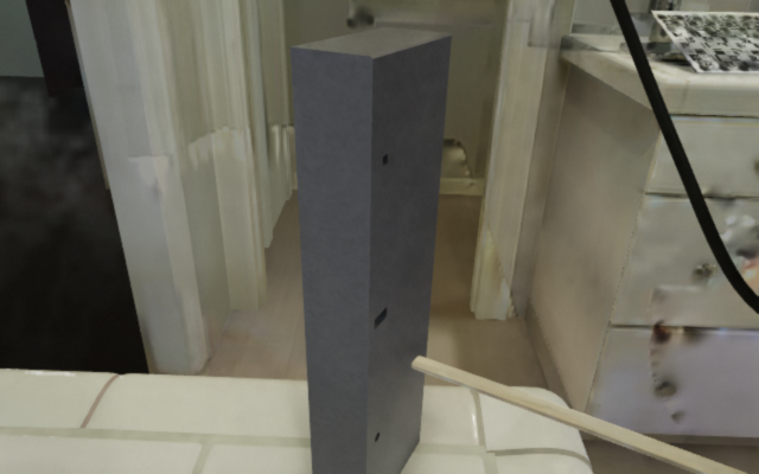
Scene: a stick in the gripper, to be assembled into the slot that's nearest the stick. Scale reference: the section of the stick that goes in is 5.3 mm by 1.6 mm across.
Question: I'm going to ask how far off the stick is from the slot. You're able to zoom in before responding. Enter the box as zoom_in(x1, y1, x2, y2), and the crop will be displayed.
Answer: zoom_in(310, 240, 500, 430)
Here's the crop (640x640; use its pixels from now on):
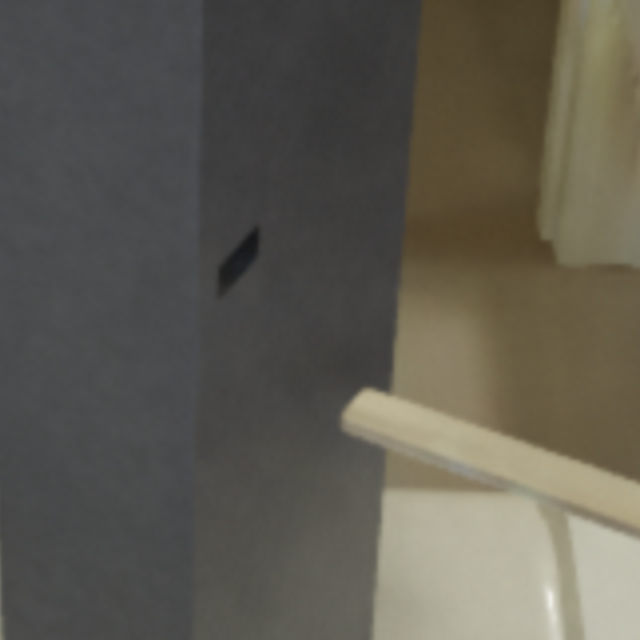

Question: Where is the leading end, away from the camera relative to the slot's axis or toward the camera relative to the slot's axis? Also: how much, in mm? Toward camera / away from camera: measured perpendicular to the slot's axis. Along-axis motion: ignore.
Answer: 5.1 mm away

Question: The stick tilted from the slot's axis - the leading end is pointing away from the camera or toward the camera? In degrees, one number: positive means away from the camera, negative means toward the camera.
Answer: 0.0
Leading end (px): [351, 407]
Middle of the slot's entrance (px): [238, 262]
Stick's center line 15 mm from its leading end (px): [533, 478]
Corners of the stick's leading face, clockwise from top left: [366, 385], [364, 398], [336, 431], [338, 417]
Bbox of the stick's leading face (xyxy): [336, 385, 366, 431]
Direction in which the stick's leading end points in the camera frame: [-0.87, -0.25, 0.41]
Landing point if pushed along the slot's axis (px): [229, 362]
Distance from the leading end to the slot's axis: 9.1 mm
